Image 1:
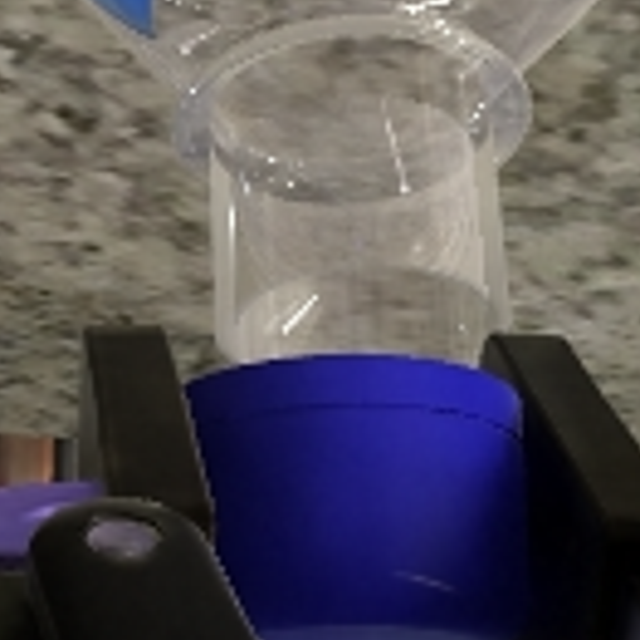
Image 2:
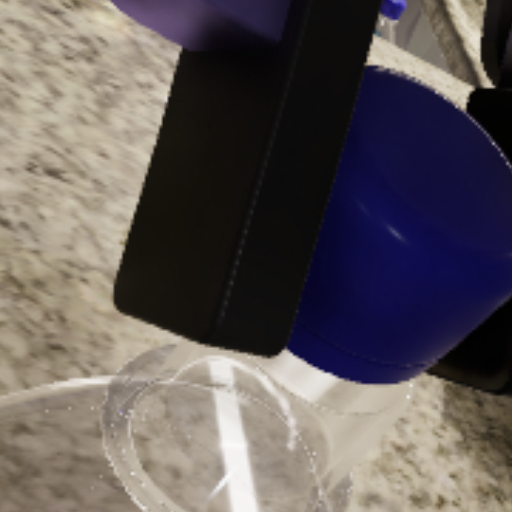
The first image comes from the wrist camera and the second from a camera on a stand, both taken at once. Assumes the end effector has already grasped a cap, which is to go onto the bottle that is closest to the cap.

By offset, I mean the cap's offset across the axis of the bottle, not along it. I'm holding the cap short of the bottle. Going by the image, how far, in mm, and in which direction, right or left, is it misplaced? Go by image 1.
3 mm, left
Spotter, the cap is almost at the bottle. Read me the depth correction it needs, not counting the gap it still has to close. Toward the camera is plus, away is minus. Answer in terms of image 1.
-3 mm
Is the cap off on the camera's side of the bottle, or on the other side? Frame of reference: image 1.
the camera's side
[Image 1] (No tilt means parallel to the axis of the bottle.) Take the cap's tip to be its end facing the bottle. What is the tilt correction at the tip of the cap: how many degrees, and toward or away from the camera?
8° away from the camera
